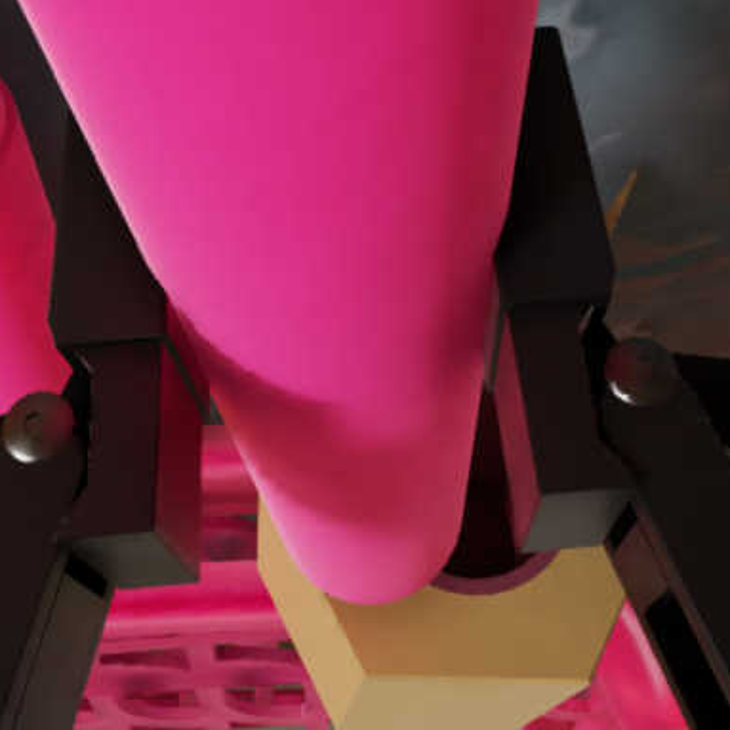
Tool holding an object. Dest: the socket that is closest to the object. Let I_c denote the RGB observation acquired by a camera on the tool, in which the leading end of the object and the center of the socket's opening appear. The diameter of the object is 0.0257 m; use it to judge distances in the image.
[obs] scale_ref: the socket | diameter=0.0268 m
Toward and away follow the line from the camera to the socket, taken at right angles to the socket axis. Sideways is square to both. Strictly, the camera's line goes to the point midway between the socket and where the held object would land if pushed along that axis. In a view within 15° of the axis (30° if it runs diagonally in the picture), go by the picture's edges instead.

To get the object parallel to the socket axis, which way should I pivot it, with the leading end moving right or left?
left
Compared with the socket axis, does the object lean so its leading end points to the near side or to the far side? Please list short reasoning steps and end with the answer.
Leading end at (370, 507)
50 mm back along its center line: (353, 396)
If it were straight, that would be at (411, 374)
The difference has a component of 42.8 px to the near side
At about 9.09 px/mm, that's 42.8 / 9.09 = 4.7 mm
Its tail end leans asin(4.7 / 50) = 5° that way, so its leading end points to the far side
So: far side
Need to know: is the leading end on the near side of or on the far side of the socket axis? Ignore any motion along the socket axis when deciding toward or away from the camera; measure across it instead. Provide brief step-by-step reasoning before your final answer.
Leading end at (370, 507), socket at (469, 481)
Gap along the axis ≈ 1.8 mm
Pushed straight in, it lands at (369, 511)
Its miss has a component of 69.7 px to the near side
Scale that way ≈ 6.89 px/mm
Offset = 69.7 / 6.89 = 10.1 mm
So: near side
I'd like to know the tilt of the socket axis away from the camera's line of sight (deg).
19
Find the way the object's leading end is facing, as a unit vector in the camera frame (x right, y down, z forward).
[0.04, 0.52, 0.86]
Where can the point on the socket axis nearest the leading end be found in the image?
(471, 477)
